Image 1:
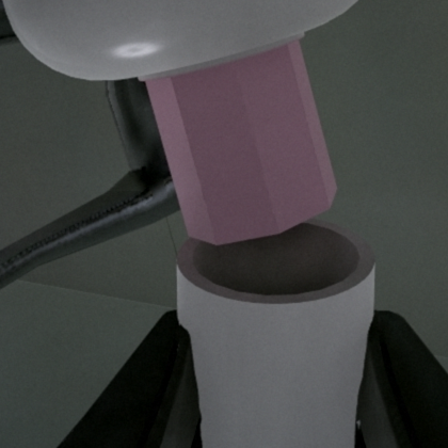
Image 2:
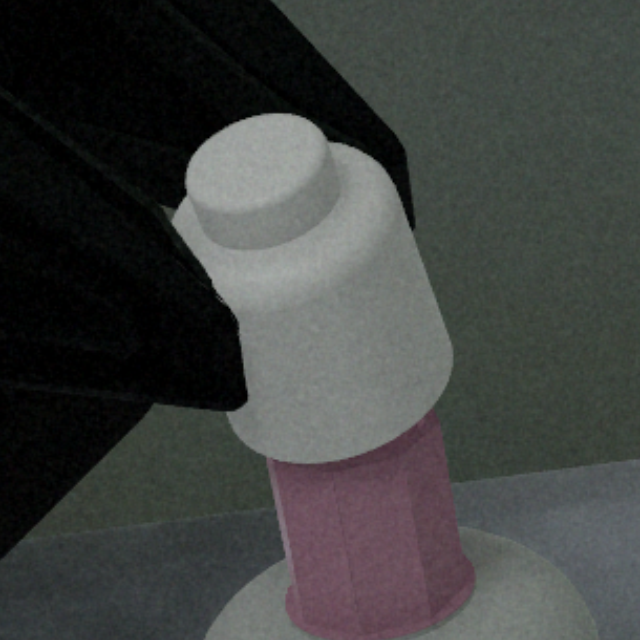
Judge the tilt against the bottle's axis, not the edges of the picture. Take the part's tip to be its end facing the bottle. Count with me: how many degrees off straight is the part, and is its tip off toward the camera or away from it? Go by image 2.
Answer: 14 degrees, away from the camera.
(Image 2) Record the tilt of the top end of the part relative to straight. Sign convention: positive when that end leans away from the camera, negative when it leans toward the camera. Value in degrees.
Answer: -14°
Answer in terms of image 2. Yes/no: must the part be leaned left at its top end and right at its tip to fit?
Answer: no
